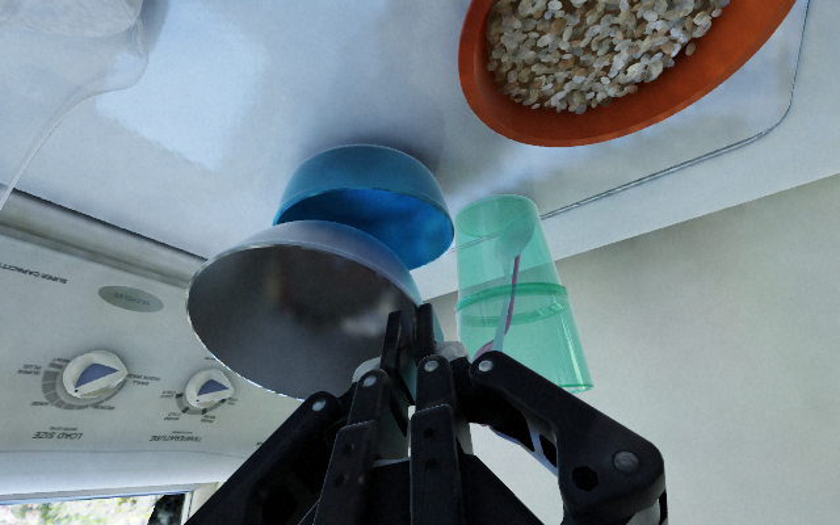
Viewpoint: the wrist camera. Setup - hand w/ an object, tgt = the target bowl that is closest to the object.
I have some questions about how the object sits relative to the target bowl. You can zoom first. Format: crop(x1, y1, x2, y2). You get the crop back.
crop(90, 0, 550, 460)
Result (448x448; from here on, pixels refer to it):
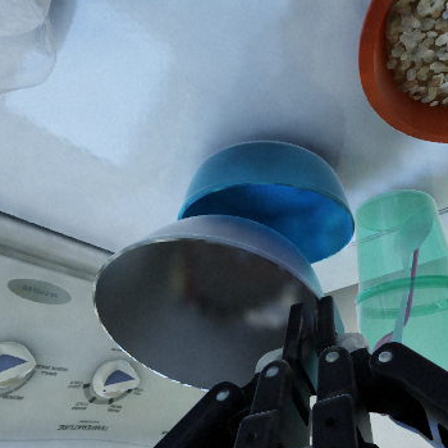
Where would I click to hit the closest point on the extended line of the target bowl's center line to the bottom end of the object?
x=268, y=270
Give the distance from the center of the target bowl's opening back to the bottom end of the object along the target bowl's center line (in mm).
26.0 mm
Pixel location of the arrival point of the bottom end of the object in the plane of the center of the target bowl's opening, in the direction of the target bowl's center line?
x=241, y=229
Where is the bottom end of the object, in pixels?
x=239, y=266
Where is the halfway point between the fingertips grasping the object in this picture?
x=319, y=316
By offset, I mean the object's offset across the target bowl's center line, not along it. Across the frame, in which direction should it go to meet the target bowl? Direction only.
right
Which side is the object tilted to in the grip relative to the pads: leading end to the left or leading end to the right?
Right
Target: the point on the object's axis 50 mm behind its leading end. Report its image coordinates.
x=214, y=330
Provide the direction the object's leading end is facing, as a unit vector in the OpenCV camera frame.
[0.09, -0.62, 0.78]
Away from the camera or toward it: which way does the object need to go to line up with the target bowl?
away
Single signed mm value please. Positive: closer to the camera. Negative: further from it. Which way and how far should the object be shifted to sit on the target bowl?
-3.7
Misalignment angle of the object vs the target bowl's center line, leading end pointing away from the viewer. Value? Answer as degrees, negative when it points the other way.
23
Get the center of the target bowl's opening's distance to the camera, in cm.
25.6 cm
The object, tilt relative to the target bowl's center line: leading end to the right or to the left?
Right
